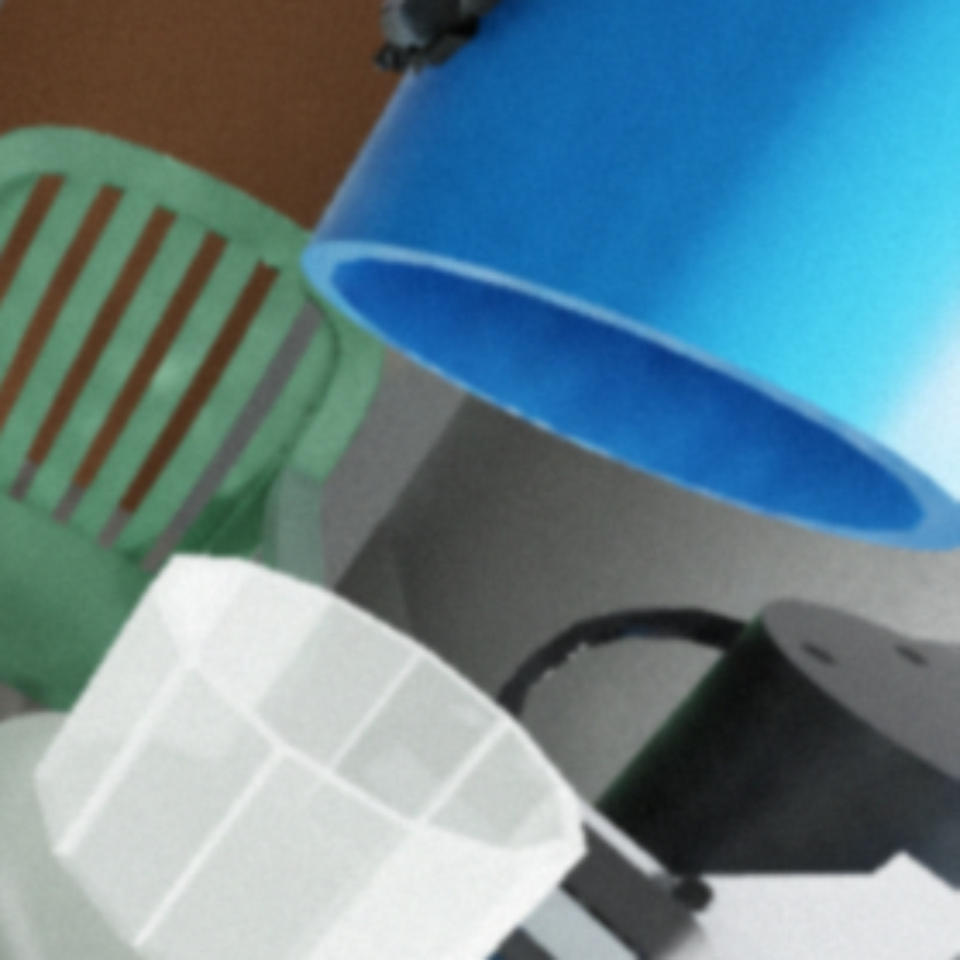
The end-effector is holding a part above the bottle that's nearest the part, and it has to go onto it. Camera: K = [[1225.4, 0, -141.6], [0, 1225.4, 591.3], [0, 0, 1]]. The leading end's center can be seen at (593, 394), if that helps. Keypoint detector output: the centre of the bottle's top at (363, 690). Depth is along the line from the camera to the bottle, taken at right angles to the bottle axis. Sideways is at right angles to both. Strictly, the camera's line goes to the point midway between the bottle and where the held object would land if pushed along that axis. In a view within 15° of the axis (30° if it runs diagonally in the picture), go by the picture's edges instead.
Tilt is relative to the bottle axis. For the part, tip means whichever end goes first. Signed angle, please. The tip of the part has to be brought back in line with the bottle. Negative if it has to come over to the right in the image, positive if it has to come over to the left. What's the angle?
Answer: 4.5°

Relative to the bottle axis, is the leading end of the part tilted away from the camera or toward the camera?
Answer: Toward

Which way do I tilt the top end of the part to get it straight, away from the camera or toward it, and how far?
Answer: Toward the camera, 16.0 degrees

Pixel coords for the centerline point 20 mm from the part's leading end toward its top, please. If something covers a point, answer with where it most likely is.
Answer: (797, 77)

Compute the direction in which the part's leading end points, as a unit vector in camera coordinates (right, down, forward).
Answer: [-0.46, 0.87, 0.19]

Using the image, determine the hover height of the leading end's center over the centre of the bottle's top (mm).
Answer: 23.6 mm

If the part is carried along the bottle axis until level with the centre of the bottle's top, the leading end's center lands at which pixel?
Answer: (365, 693)
